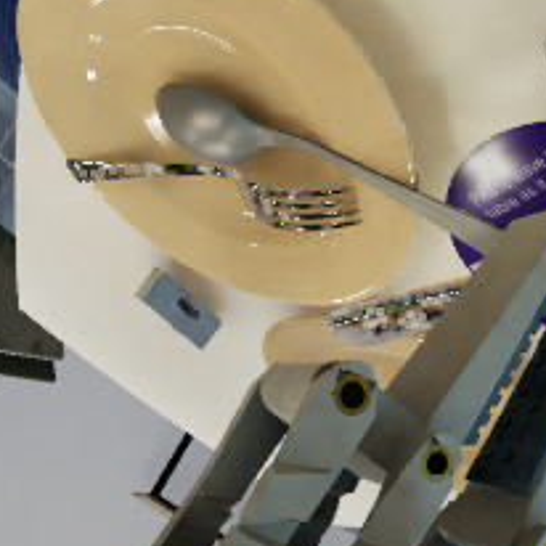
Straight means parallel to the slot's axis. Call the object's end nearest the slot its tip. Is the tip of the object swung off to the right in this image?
No.
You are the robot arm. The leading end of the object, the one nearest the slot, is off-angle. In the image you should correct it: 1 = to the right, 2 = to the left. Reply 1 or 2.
1
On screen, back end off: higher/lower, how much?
Higher, 16°
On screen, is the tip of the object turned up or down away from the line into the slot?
down
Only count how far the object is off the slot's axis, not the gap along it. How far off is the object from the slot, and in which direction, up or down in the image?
11.6 mm up
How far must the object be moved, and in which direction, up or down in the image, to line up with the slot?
11.6 mm down
